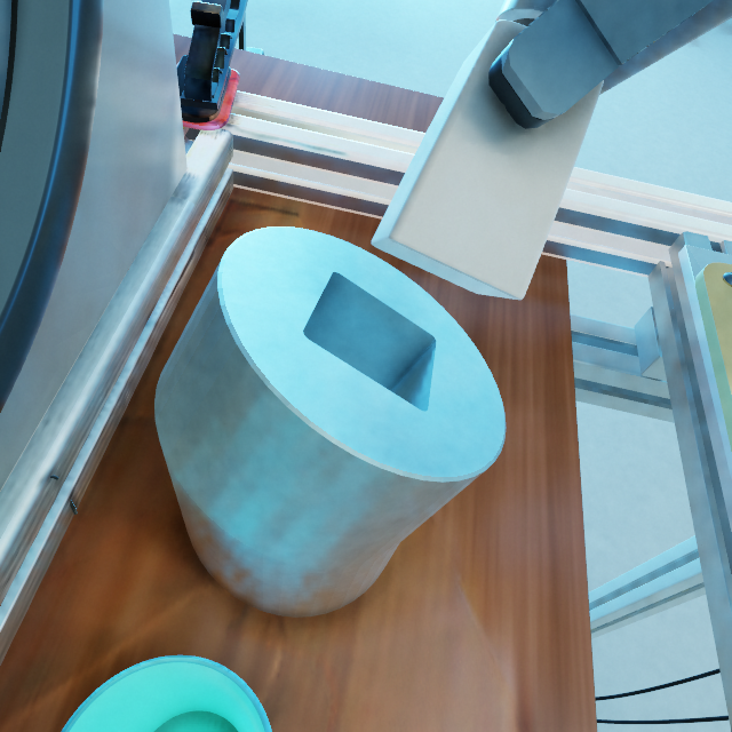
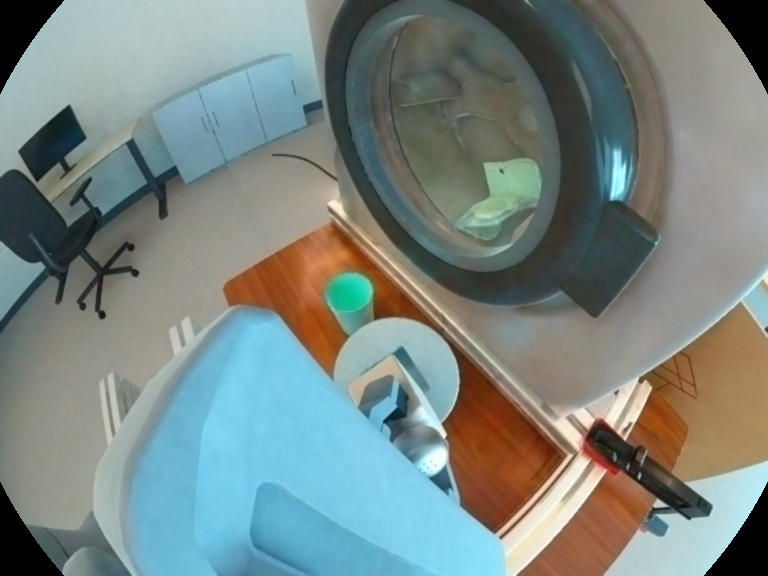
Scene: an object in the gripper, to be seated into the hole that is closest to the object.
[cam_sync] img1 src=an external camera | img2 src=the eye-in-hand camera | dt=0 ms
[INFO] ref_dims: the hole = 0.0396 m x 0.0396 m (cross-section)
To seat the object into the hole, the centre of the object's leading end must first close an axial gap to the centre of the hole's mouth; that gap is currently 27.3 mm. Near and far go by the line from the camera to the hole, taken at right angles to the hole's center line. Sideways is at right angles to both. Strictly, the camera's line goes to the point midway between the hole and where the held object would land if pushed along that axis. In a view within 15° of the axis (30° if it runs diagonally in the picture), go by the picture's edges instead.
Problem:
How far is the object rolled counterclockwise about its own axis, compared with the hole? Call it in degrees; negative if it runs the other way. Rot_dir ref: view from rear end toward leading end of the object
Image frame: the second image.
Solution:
2

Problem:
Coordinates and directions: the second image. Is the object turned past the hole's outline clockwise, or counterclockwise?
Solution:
counterclockwise

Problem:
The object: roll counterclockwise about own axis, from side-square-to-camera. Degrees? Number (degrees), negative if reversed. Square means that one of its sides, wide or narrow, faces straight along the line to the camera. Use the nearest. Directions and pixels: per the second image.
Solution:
11

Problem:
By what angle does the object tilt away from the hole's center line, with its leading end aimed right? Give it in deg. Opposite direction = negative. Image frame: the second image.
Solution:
-24

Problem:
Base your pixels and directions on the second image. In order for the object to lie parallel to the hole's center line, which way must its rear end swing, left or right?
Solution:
left

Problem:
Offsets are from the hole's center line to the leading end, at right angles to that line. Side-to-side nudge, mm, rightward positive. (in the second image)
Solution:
2 mm

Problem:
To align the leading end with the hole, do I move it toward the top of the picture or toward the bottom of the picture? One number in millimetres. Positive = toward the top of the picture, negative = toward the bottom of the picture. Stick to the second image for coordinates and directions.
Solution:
1

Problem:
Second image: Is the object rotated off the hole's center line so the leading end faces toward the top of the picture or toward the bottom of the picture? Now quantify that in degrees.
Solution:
up, 18°

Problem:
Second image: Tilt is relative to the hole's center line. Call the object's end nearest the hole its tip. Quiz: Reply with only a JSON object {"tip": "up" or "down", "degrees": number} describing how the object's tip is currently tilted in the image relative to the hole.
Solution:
{"tip": "up", "degrees": 18}
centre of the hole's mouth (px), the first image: (377, 336)
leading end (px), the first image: (439, 270)
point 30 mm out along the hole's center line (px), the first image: (440, 258)
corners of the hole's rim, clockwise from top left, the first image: (333, 269), (436, 338), (427, 414), (301, 334)
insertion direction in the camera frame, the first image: [-0.53, 0.65, 0.54]
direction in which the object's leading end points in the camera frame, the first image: [-0.40, 0.91, 0.11]
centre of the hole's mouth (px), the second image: (394, 381)
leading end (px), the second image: (385, 388)
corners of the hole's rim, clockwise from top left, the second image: (358, 372), (401, 344), (431, 389), (386, 416)
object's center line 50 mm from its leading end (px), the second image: (408, 432)
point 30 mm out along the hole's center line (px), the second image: (387, 388)
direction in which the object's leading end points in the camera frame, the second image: [-0.23, -0.16, 0.96]
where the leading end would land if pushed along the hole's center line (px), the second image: (391, 382)
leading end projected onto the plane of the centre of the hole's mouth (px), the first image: (382, 340)

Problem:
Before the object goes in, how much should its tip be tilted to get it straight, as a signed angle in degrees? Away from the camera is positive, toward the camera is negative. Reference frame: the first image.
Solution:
+27°

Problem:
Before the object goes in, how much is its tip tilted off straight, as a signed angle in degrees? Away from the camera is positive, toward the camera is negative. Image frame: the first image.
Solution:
-27°

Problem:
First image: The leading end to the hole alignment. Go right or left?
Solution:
left

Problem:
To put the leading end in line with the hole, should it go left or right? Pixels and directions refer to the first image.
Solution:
left
